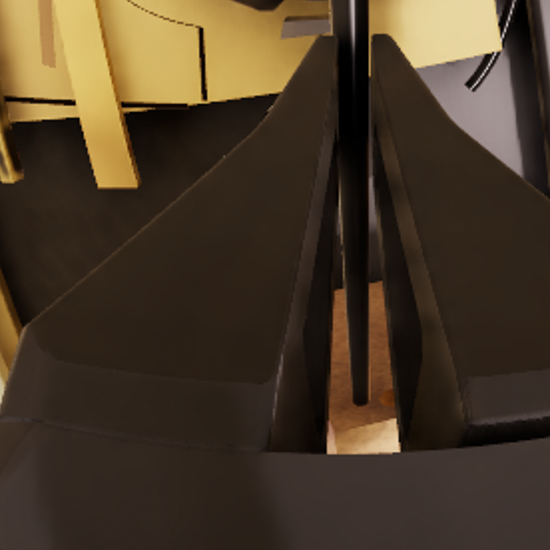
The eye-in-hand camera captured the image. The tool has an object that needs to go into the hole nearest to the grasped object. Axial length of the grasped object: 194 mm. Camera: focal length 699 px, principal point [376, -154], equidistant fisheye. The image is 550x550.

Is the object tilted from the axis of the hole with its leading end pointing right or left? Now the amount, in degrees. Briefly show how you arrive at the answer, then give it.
Leading end at [360, 400]
50 mm back along its center line: [356, 196]
If it were straight, that would be at [335, 191]
The difference has a component of 20.6 px right
At about 5.74 px/mm, that's 20.6 / 5.74 = 3.6 mm
Its tail end leans asin(3.6 / 50) = 4° that way, so its leading end points left
Answer: 4° left
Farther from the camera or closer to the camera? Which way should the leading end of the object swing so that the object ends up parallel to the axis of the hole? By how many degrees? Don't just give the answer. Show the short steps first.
If it were straight, the object would be seen about 49° from end-on
It's seen about 46° from end-on
Its tail end leans 49 - 46 = 3° closer to the camera, so its leading end points farther from the camera
Answer: 3° closer
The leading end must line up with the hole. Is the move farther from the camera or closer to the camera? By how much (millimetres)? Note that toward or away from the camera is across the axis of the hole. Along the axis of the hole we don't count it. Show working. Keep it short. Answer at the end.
Leading end at [360, 400], hole at [394, 397]
Gap along the axis ≈ 2.1 mm
Pushed straight in, it lands at [361, 407]
Its miss has a component of 6.8 px closer to the camera
Scale that way ≈ 2.91 px/mm
Offset = 6.8 / 2.91 = 2.3 mm
Answer: 2.3 mm farther
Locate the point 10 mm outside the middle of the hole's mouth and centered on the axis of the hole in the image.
[391, 362]
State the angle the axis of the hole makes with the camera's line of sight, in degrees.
49
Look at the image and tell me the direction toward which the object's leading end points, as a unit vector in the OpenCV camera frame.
[0.01, 1.00, -0.03]
